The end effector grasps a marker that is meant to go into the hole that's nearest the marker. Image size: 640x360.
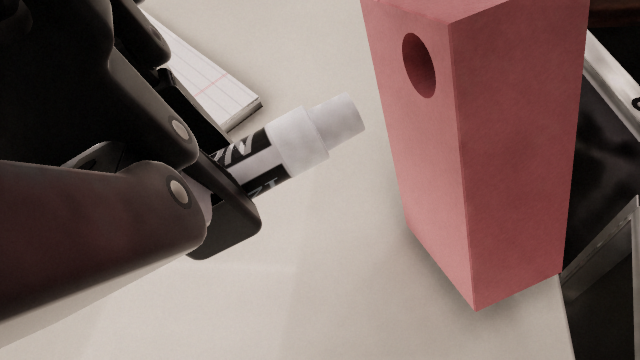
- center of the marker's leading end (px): (355, 111)
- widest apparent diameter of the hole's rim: 69 px
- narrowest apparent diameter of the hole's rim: 28 px
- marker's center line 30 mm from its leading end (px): (261, 161)
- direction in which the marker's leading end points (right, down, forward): [0.88, -0.47, -0.04]
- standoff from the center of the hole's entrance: 1.90 cm
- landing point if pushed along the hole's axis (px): (416, 86)
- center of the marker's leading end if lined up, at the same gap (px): (353, 92)
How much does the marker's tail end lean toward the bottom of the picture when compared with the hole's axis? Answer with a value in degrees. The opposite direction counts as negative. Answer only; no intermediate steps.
6
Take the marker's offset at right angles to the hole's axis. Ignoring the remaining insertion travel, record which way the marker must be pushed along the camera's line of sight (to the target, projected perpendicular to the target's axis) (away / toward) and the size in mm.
Toward, 5.7 mm
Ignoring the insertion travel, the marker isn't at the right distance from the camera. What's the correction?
Bring it closer to the camera.
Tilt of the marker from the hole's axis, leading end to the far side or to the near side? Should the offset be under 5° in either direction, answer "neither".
near side
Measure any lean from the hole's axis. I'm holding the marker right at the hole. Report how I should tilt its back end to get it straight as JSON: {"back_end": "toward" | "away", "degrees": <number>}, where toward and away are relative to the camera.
{"back_end": "toward", "degrees": 6}
